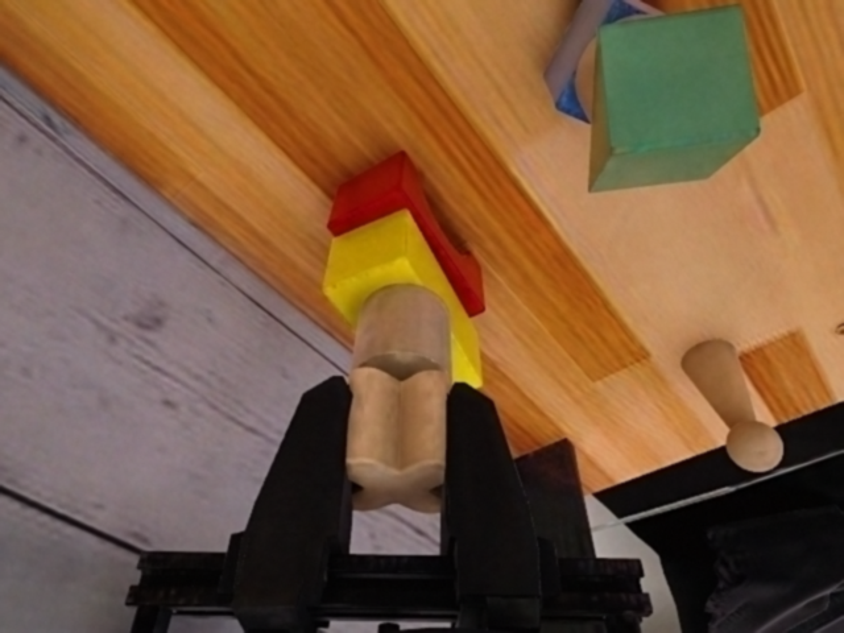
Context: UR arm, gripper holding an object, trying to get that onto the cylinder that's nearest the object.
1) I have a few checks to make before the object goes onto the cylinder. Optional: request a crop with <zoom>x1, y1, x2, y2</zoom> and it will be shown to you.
<zoom>250, 280, 530, 560</zoom>
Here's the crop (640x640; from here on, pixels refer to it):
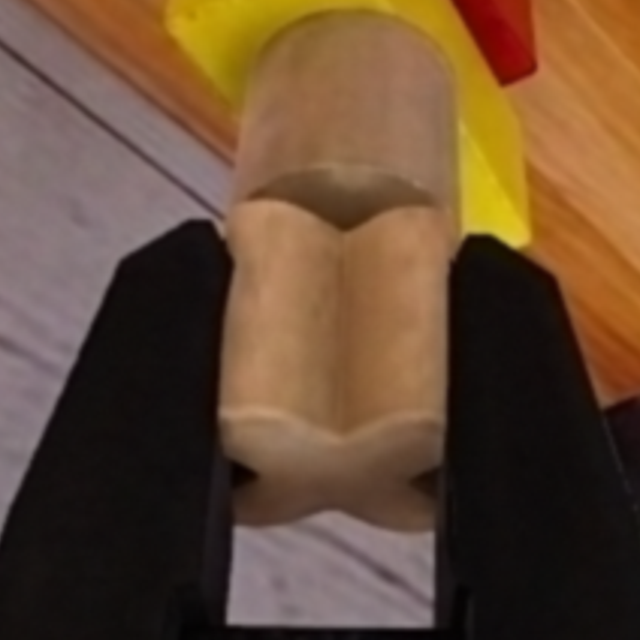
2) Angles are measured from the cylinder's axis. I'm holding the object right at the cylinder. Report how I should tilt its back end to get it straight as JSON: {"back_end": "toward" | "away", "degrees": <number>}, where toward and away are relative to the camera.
{"back_end": "toward", "degrees": 7}
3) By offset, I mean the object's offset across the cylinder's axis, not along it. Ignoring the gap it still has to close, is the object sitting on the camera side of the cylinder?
Yes
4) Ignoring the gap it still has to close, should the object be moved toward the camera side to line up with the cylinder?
No
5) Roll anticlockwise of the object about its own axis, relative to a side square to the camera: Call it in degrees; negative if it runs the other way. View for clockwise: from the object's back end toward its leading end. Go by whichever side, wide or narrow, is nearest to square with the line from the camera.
0
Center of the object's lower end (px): (341, 271)
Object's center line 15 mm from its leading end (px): (336, 390)
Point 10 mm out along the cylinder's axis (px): (339, 317)
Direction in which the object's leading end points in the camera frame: [0.01, -0.74, 0.67]
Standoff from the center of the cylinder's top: 5.9 mm
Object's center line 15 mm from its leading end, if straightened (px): (335, 380)
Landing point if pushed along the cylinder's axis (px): (343, 233)
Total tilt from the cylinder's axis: 7°
